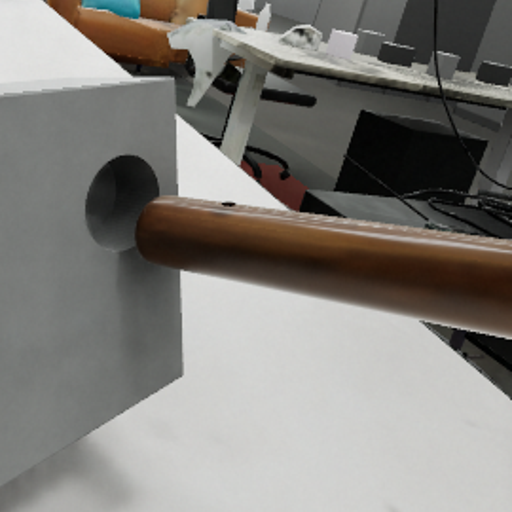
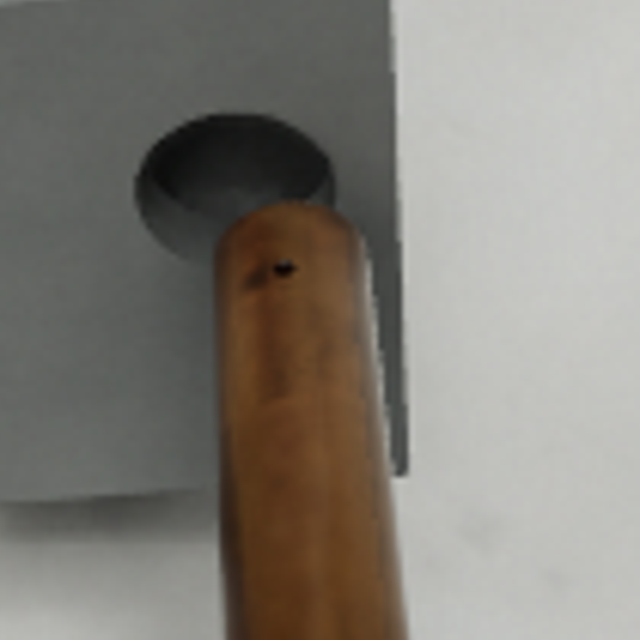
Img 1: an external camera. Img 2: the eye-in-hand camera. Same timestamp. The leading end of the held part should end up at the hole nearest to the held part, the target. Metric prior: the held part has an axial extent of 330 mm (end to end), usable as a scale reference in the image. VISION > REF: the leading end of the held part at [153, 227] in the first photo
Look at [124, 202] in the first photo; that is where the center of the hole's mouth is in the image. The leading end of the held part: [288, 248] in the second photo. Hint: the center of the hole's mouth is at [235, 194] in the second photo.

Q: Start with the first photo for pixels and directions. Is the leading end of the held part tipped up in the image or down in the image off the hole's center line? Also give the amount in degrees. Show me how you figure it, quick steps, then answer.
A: Leading end at [153, 227]
50 mm back along its center line: [465, 282]
If it were straight, that would be at [459, 287]
The difference has a component of 5.5 px up in the image
At about 7.55 px/mm, that's 5.5 / 7.55 = 0.7 mm
Its tail end leans asin(0.7 / 50) = 1° that way, so its leading end points down in the image
Final answer: down, 1 degree

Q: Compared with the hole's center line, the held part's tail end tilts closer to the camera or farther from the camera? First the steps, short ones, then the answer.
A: Leading end at [153, 227]
50 mm back along its center line: [465, 282]
If it were straight, that would be at [459, 287]
The difference has a component of 5.9 px farther from the camera
At about 2.16 px/mm, that's 5.9 / 2.16 = 2.7 mm
Its tail end leans asin(2.7 / 50) = 3° that way, so its leading end points closer to the camera
Final answer: farther

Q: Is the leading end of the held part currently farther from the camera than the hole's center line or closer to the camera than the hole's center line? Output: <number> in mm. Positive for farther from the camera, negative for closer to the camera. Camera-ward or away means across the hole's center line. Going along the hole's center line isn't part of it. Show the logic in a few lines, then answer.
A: The first photo: leading end at [153, 227], hole at [124, 202]
The second photo: leading end at [288, 248], hole at [235, 194]
Let g be the gap along the axis, d the offset away from the first photo's camera, and s the offset downward in the first photo
s ≈ 3.6 mm
In the first photo it looks 5.8 mm out along the axis: 0.79 g + 0.62 d - 0.01 s = 5.8
In the second photo it looks 6.2 mm across the axis (right is positive): 1.0 d - 0.09 s = 6.2
Solving: g = 2.3 mm, d = 6.5 mm
Final answer: 6.5
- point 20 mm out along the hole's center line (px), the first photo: [221, 218]
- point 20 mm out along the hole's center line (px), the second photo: [226, 295]
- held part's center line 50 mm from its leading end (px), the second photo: [309, 547]
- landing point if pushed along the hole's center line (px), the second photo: [288, 237]
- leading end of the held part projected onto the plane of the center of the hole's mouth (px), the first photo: [142, 225]

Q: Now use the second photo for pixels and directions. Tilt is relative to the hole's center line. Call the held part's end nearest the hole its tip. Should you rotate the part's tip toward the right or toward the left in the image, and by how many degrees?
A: Toward the right, 3°

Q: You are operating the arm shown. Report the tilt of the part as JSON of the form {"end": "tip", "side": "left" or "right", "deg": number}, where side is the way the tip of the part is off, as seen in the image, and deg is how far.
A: {"end": "tip", "side": "left", "deg": 3}
